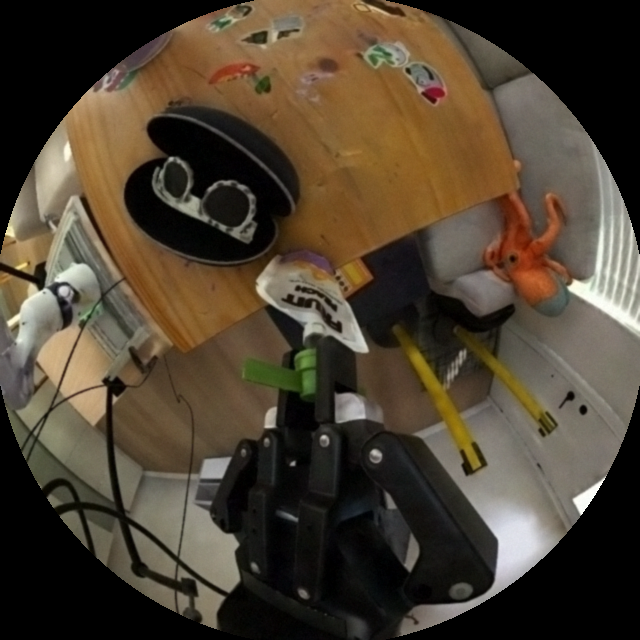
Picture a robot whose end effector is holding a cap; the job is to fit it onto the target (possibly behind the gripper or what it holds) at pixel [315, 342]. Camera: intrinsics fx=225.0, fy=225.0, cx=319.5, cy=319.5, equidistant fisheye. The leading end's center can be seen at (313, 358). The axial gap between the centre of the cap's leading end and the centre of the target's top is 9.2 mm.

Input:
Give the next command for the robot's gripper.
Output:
Tilt the cap's back end 25° closer to the camera, pivoting on its leading end. Shift the cap 2 mm right and 2 mm closer to the camera. Then guide it straight on.

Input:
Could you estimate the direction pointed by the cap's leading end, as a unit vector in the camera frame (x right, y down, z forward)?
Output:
[-0.06, -0.78, 0.62]

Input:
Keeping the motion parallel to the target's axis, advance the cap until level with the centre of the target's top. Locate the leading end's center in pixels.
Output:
(312, 347)

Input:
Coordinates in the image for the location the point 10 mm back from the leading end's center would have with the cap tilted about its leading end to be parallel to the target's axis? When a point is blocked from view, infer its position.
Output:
(314, 371)
